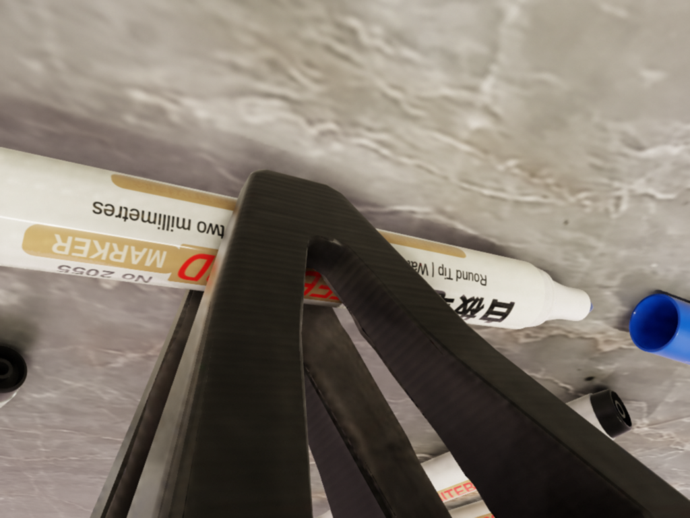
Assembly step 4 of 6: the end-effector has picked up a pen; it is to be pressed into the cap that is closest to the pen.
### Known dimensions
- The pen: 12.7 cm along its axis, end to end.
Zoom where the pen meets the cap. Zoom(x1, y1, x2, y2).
zoom(400, 228, 690, 518)
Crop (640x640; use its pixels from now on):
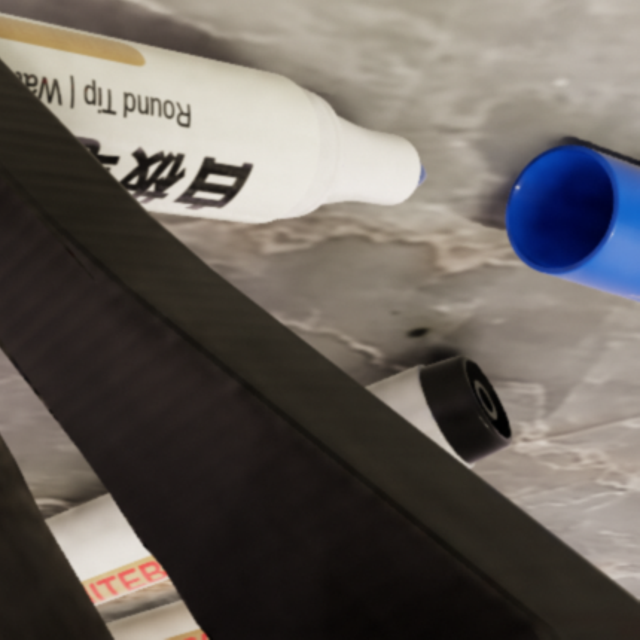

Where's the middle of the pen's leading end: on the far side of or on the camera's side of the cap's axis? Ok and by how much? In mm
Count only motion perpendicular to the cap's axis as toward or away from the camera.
1.6 mm to the camera's side

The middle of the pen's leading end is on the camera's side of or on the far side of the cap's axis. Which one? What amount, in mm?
1.6 mm to the camera's side

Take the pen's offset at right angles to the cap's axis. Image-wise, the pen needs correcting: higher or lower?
Higher

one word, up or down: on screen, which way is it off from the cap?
down

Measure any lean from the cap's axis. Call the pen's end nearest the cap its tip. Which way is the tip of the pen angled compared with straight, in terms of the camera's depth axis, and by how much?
Away from the camera, 12°

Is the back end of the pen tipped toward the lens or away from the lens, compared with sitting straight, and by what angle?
Toward the lens, 12°

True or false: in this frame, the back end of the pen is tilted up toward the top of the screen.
False

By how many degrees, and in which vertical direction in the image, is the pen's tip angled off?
5° up

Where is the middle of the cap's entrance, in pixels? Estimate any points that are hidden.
[559, 208]

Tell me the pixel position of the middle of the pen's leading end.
[421, 175]

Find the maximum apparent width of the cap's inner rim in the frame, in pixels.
116

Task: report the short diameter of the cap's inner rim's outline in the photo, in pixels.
95

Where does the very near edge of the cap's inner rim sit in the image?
[607, 224]

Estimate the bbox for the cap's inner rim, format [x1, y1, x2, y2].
[511, 152, 611, 265]

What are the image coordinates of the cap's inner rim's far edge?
[514, 194]

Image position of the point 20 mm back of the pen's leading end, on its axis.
[286, 152]

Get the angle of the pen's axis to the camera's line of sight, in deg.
35

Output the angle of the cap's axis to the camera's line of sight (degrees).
42

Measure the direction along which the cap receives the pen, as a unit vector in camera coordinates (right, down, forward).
[0.90, 0.28, 0.35]

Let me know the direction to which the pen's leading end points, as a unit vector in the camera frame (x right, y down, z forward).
[0.83, 0.15, 0.53]

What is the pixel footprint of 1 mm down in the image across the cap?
9.5

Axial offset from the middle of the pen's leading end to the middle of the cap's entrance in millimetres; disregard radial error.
20.3 mm

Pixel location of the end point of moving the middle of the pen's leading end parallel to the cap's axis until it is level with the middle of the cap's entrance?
[567, 223]

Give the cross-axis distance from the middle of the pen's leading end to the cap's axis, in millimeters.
2.0
